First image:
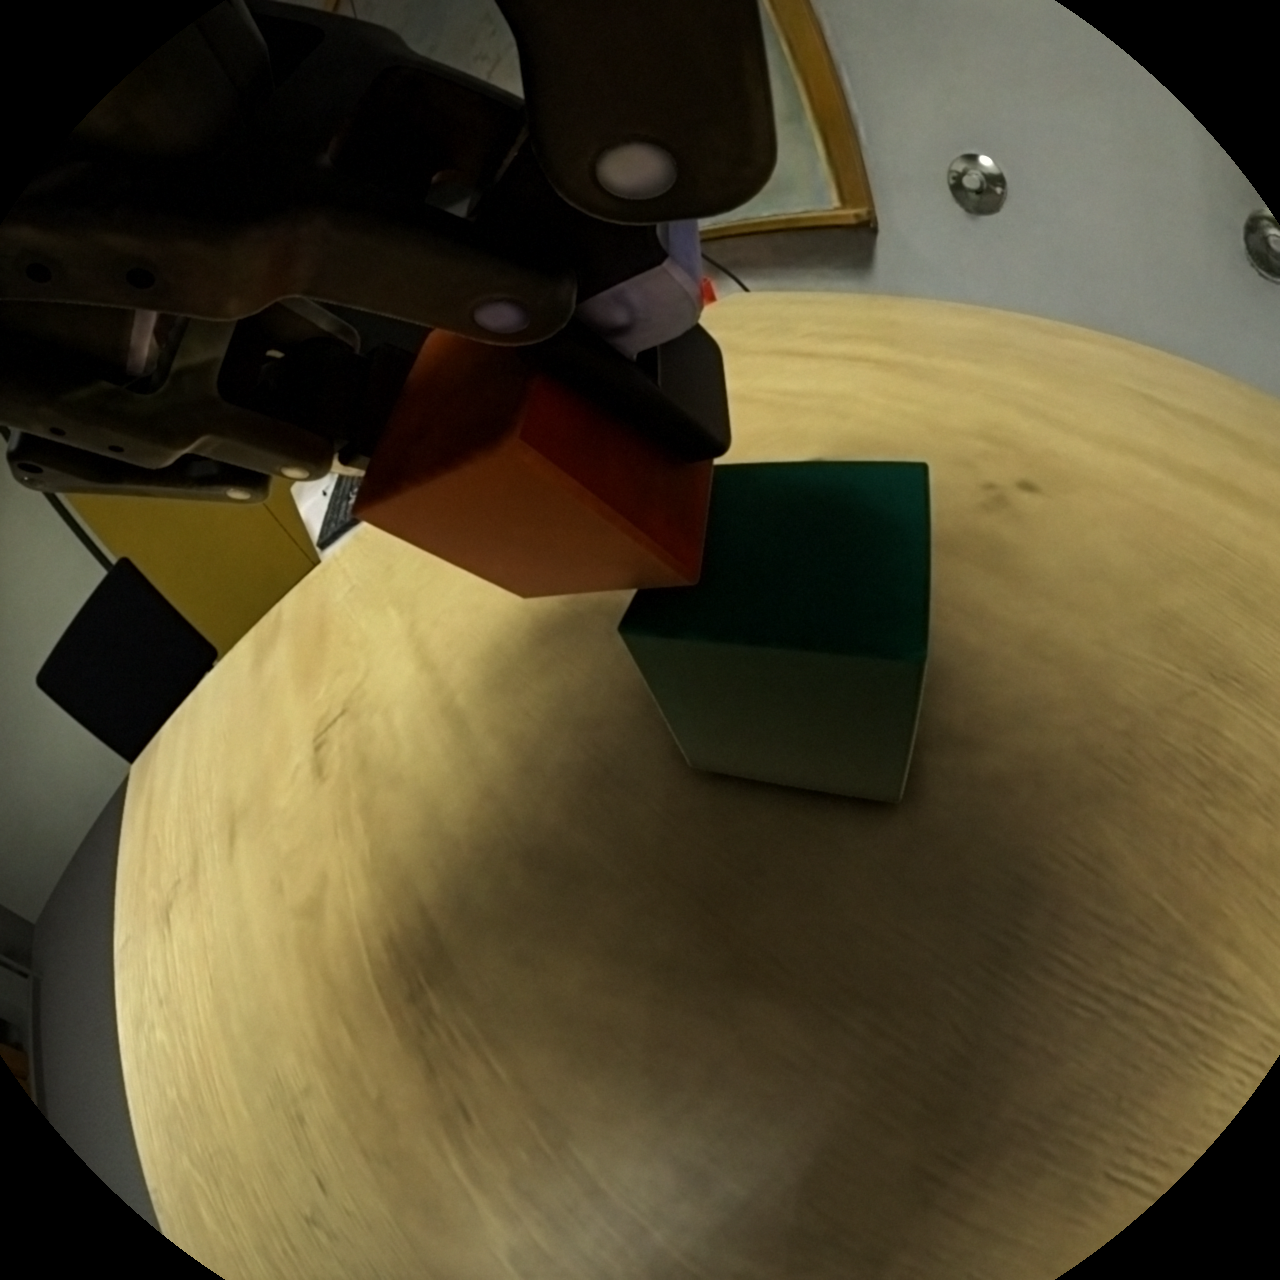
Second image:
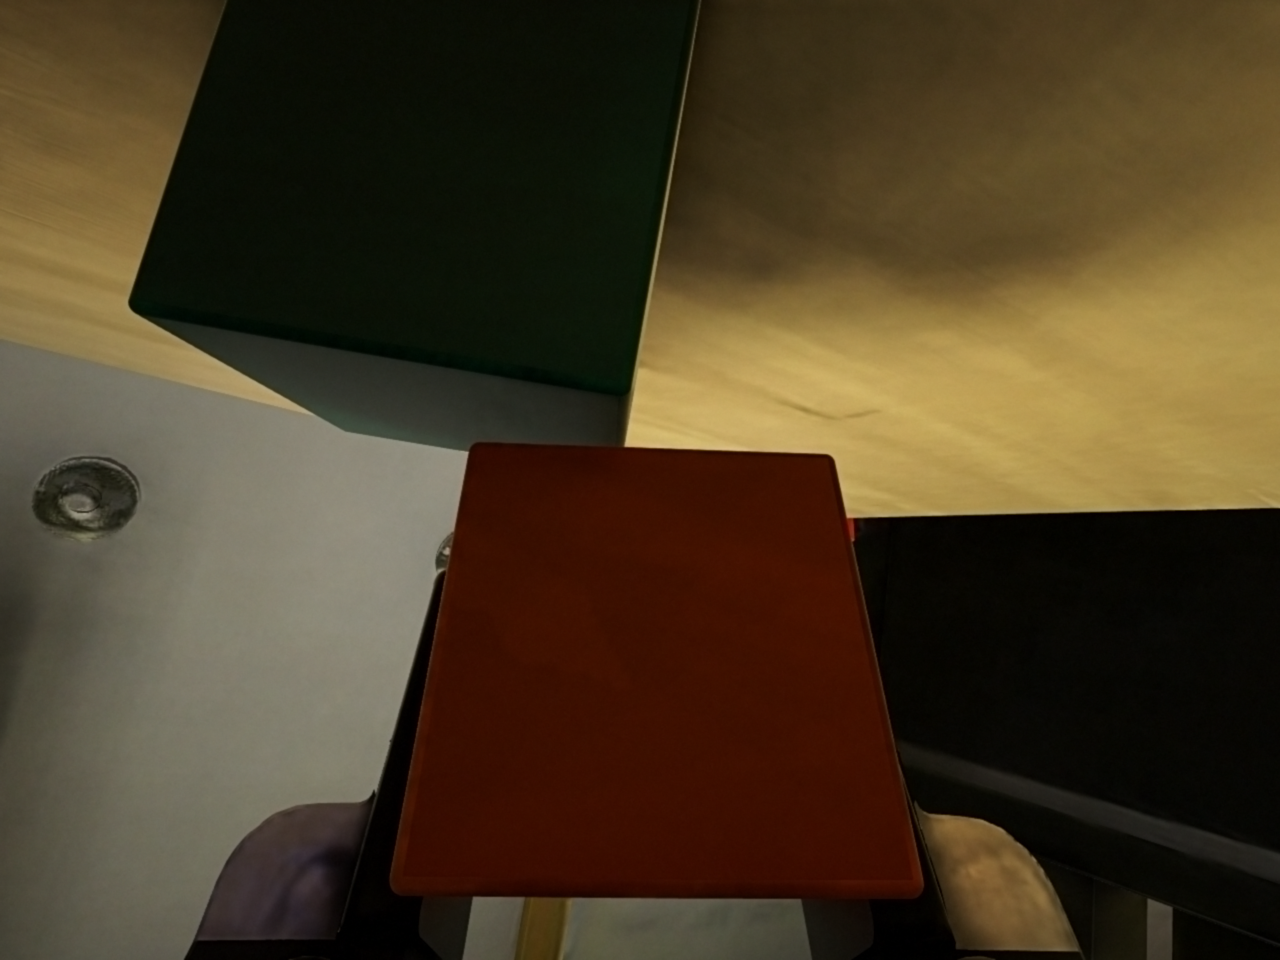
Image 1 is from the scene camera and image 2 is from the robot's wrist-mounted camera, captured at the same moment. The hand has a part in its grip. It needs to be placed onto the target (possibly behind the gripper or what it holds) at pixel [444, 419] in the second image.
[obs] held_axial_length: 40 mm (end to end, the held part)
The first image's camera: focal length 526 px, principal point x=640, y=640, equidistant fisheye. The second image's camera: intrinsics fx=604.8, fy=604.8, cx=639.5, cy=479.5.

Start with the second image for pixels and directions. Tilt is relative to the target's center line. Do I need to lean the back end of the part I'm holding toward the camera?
No.
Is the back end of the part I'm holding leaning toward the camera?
Yes.
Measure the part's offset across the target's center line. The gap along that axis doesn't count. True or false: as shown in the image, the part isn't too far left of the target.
True
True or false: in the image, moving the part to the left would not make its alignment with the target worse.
True
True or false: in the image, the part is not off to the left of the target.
True
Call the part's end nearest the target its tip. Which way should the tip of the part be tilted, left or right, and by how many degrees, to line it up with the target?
Right, 3.6 degrees
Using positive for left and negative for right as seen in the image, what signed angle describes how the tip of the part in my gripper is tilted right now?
3.6°
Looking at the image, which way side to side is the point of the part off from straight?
Left
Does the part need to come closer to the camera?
No.
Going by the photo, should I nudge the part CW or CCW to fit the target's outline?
Nudge it 2.2° CW.
